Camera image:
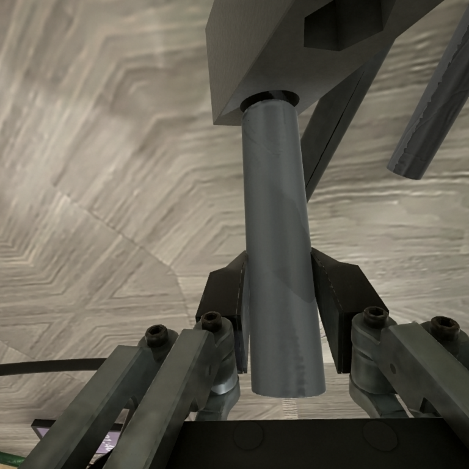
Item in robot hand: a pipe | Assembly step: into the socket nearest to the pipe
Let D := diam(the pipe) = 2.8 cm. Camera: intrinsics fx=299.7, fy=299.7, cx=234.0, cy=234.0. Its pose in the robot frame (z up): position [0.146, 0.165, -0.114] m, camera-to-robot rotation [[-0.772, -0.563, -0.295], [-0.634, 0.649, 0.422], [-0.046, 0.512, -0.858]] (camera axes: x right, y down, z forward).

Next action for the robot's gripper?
Tilt the pipe's back end 18° to the far side, pivoting on its leading end. Shift the pipe 0.8 mm right and 3.3 mm to the near side. Then push it straight in.
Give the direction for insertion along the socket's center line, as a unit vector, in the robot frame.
[0.63, -0.60, -0.50]
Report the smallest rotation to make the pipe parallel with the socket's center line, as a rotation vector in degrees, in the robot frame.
[-12, -13, 1]
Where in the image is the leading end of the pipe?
(268, 118)
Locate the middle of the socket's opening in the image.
(269, 104)
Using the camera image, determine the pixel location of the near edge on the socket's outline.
(268, 90)
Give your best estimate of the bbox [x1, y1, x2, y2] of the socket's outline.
[239, 90, 299, 116]
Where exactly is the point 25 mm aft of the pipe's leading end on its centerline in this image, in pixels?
(272, 162)
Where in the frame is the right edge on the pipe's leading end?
(297, 115)
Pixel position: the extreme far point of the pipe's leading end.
(270, 135)
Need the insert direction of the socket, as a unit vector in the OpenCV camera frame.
[-0.08, -1.00, 0.00]
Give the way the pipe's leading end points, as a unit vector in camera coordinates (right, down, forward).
[-0.03, -0.95, 0.30]
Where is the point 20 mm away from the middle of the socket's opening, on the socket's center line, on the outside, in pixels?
(272, 144)
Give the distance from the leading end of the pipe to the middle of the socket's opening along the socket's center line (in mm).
5.8 mm
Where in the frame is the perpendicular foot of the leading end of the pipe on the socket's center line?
(270, 116)
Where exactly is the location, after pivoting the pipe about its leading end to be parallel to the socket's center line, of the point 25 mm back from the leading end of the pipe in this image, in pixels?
(273, 168)
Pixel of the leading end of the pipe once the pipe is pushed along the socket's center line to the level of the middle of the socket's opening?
(268, 107)
